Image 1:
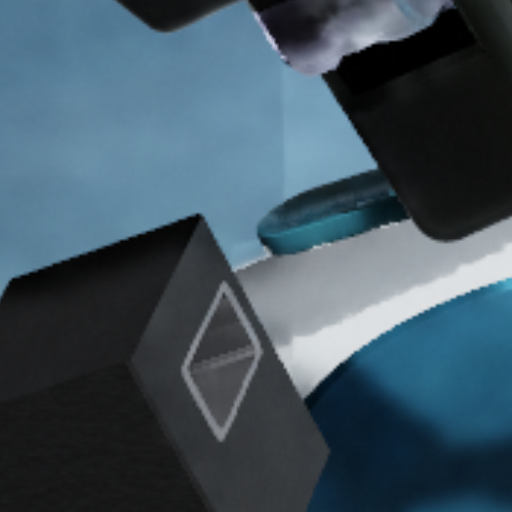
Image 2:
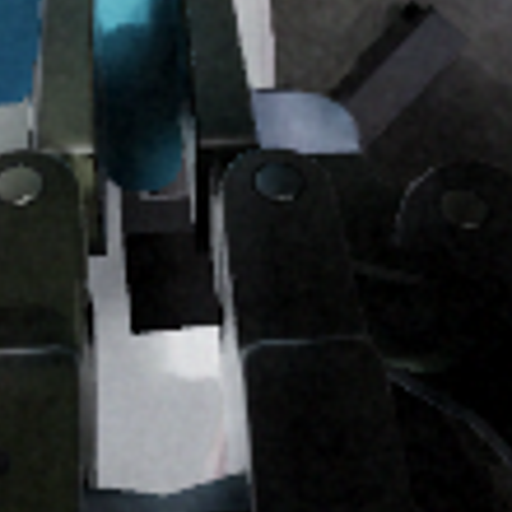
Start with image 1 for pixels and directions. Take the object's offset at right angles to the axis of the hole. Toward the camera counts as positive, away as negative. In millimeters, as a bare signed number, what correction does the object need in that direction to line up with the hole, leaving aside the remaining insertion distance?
6
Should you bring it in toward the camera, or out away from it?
In toward the camera
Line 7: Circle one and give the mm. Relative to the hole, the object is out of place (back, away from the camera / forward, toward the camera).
Back, away from the camera, 6 mm
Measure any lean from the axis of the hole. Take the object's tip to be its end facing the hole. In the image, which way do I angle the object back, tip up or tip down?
Tip down
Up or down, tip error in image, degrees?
Up 2°
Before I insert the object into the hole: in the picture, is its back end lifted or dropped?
Dropped
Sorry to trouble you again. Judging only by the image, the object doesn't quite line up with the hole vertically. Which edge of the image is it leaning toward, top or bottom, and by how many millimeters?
Top, 13 mm
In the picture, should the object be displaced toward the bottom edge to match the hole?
Yes
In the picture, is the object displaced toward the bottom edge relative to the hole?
No
